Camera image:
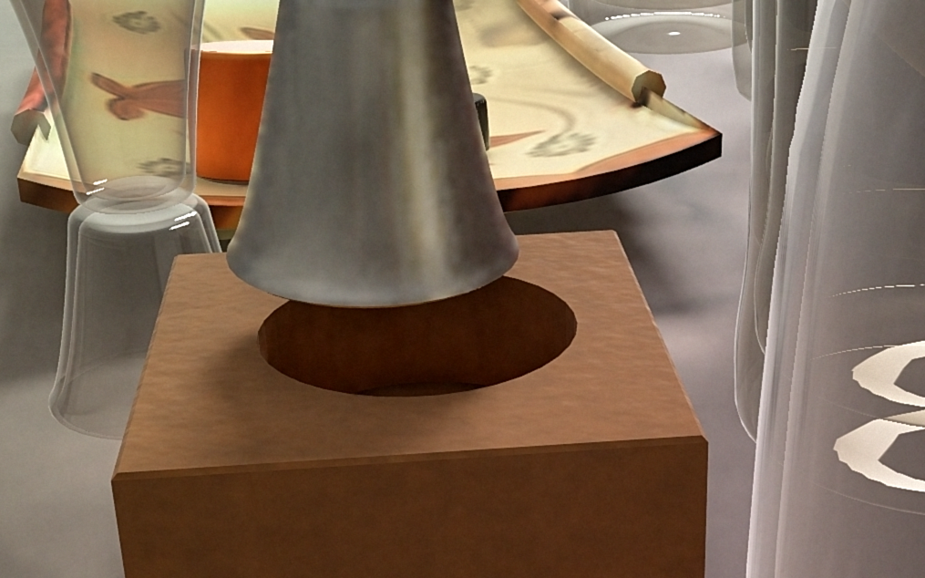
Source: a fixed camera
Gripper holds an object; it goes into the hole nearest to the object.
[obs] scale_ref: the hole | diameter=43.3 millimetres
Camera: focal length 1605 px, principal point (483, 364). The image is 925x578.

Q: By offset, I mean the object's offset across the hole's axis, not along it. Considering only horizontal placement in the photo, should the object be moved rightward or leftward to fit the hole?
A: It should be moved rightward.
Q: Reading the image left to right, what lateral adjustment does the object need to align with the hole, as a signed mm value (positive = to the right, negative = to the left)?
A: +5.3 mm
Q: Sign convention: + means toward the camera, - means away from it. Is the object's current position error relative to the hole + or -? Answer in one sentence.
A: The error is -.
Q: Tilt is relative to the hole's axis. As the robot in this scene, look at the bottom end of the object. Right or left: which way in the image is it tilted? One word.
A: left
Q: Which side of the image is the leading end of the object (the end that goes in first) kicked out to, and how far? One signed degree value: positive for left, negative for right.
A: 2°
